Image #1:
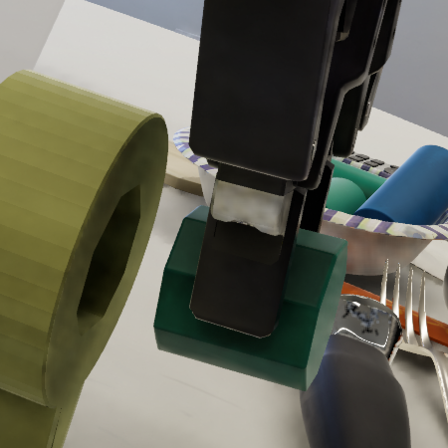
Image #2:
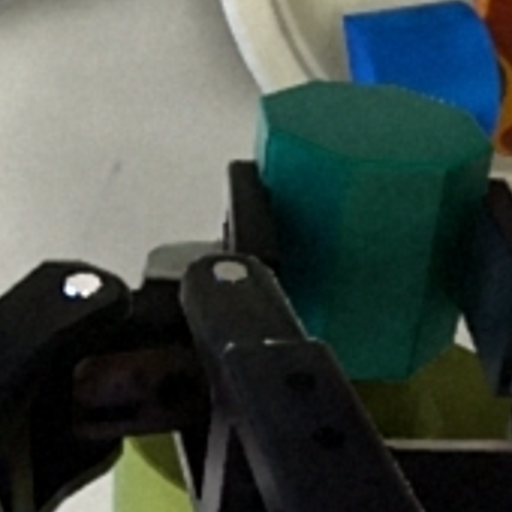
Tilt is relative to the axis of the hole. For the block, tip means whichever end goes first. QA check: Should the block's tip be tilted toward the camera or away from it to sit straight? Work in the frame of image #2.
The tip should be tilted 5.4° toward the camera.
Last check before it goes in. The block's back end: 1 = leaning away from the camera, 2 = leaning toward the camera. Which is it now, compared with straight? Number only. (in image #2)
2
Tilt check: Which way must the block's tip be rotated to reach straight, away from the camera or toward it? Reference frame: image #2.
The tip must be rotated 5.4° toward the camera.
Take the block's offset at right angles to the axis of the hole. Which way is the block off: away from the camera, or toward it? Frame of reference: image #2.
toward
